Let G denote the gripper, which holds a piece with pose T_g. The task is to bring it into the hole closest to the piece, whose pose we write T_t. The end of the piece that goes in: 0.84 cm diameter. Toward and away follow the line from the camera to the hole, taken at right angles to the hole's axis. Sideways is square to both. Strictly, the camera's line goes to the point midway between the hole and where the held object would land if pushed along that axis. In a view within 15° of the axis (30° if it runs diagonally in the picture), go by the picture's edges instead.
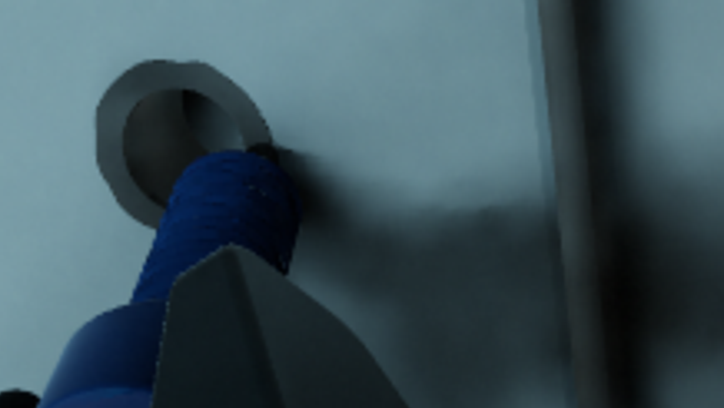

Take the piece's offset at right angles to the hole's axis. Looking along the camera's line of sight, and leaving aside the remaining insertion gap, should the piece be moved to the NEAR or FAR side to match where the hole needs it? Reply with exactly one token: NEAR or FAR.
FAR

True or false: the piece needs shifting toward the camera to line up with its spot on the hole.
False

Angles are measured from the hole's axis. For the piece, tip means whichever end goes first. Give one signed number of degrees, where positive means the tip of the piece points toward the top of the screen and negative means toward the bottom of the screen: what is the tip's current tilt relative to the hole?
14

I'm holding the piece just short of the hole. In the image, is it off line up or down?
down
